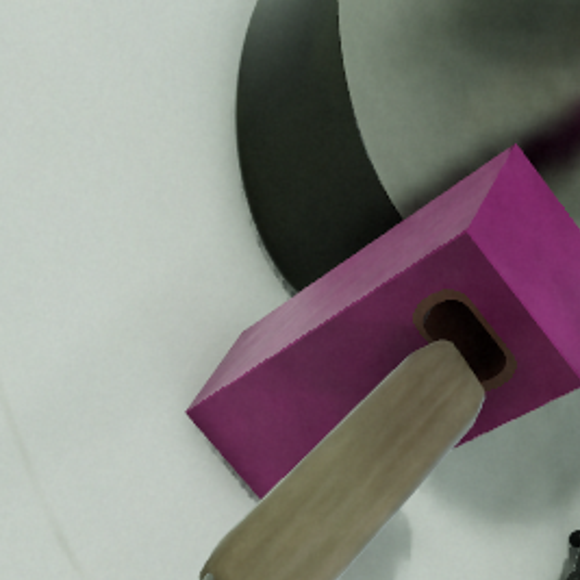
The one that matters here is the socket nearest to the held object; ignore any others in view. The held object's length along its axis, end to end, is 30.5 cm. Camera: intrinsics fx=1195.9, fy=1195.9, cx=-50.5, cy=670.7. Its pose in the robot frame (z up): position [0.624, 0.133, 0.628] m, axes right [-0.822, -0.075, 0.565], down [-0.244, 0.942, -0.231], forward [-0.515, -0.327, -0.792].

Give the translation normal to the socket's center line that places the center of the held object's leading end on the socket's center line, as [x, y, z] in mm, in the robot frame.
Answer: [2.8, -1.8, 1.9]
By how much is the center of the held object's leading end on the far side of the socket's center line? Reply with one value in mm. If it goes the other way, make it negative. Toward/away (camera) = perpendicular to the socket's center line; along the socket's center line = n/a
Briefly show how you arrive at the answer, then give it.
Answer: Leading end at (457, 372), socket at (464, 341)
Gap along the axis ≈ 5.7 mm
Pushed straight in, it lands at (464, 357)
Its miss has a component of 15.2 px away from the camera
Scale that way ≈ 4.31 px/mm
Offset = 15.2 / 4.31 = 3.5 mm
So: 3.5
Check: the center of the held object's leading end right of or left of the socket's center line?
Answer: right
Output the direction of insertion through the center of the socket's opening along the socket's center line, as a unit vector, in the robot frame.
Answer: [-0.53, -0.85, 0.00]
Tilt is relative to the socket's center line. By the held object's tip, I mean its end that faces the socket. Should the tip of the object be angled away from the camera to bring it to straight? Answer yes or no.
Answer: no
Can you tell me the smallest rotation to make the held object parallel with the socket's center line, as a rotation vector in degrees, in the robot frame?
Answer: [2, -1, 10]
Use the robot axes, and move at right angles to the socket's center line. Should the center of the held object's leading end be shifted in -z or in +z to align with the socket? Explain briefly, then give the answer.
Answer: Move right ≈ -1.6 mm, along [-0.69, 0.43, 0.59]
Move away from the camera ≈ -3.5 mm, along [-0.50, 0.31, -0.81]
z: -1.6 × 0.59 + -3.5 × -0.81 = 1.9 mm
So: +z
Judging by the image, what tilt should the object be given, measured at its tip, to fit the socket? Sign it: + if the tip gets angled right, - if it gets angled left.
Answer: -9°
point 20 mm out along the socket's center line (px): (438, 392)
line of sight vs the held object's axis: 31°
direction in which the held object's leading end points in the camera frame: [0.63, -0.55, 0.55]
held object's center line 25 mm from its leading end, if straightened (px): (424, 438)
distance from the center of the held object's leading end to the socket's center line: 3.9 mm
